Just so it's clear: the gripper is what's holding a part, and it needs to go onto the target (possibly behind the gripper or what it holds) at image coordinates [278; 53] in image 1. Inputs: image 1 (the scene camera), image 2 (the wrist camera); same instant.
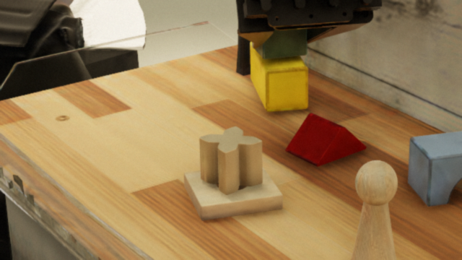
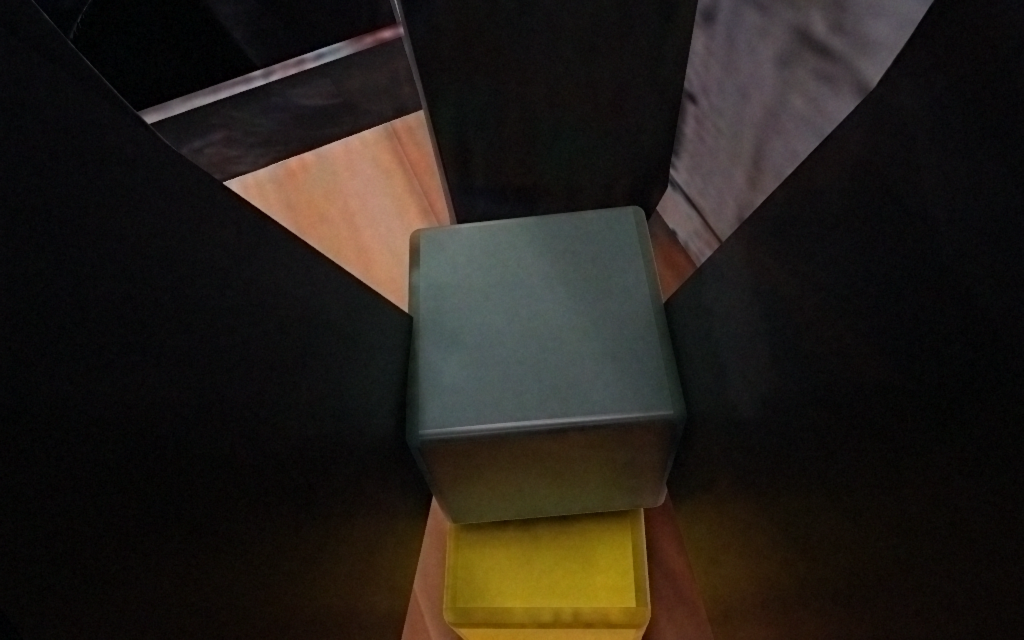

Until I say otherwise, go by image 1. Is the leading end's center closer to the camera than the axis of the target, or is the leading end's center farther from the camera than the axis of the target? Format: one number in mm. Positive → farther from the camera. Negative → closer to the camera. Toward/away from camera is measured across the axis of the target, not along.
-2.1
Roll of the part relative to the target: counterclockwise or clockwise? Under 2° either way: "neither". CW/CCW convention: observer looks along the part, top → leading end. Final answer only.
counterclockwise
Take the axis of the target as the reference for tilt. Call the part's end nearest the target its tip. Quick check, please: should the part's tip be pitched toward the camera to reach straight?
No
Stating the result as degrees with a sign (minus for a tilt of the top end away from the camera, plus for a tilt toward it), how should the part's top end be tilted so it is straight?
+2.3°
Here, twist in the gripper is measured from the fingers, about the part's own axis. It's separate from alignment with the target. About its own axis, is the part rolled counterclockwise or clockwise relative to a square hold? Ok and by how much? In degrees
counterclockwise, 2.4°
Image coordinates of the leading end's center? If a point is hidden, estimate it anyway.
[279, 51]
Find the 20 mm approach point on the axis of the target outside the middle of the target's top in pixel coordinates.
[277, 24]
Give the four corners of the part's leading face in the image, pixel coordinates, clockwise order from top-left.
[251, 47], [294, 42], [307, 55], [263, 60]
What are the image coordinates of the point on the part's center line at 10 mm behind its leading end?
[279, 36]
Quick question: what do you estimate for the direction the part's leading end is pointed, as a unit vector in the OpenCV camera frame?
[0.03, 0.93, 0.36]
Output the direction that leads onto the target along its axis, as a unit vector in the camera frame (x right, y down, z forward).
[0.02, 0.92, 0.40]
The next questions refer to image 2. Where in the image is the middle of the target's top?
[543, 411]
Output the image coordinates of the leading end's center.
[545, 420]
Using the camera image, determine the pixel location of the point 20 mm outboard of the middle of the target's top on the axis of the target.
[535, 349]
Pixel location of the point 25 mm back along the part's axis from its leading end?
[535, 330]
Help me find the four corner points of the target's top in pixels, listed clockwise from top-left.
[462, 253], [623, 247], [651, 623], [440, 622]
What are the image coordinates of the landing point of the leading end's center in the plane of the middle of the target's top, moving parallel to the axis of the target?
[546, 425]
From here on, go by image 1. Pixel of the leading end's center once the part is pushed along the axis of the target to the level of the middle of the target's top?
[279, 54]
